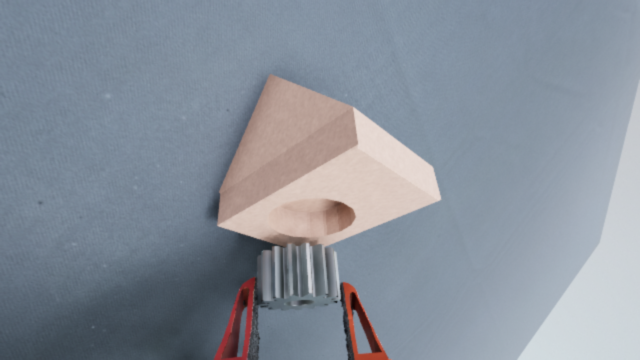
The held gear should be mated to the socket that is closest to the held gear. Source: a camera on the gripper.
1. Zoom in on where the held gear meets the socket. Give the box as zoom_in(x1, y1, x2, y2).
zoom_in(190, 140, 400, 350)
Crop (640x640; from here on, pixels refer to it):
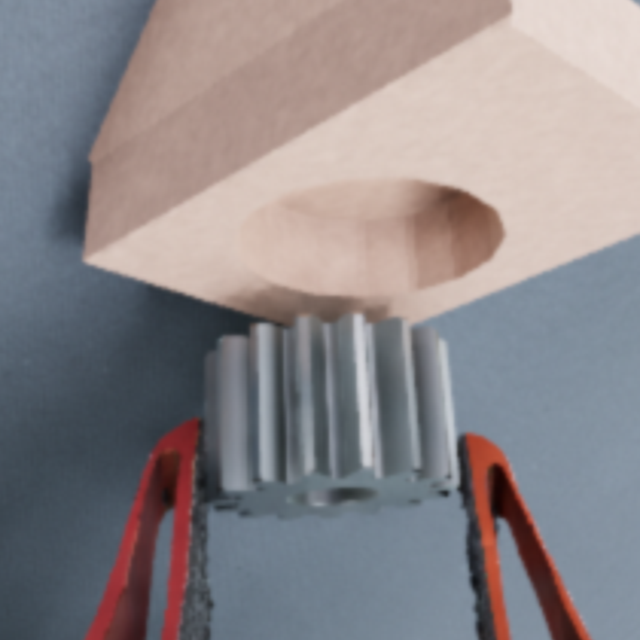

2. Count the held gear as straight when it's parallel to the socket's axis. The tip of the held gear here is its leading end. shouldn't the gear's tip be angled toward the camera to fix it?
no

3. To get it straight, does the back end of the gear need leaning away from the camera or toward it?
Toward the camera

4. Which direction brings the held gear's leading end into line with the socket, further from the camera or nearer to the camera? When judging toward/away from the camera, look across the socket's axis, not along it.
Nearer

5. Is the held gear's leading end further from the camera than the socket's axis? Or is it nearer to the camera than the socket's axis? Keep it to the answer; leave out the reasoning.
Further

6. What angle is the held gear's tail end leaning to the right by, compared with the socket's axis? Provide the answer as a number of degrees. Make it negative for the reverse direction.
1

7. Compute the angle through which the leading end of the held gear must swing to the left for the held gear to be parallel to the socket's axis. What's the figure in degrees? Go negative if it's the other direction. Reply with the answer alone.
-1

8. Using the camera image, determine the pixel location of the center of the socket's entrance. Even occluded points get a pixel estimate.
(370, 243)

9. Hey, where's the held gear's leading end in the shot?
(326, 351)

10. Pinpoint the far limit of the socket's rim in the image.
(370, 296)

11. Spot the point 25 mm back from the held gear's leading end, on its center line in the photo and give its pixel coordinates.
(334, 496)

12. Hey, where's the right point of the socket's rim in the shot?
(504, 237)

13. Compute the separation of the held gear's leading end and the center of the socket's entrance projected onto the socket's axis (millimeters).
7 mm

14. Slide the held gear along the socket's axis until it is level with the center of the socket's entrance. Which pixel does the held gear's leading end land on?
(325, 314)
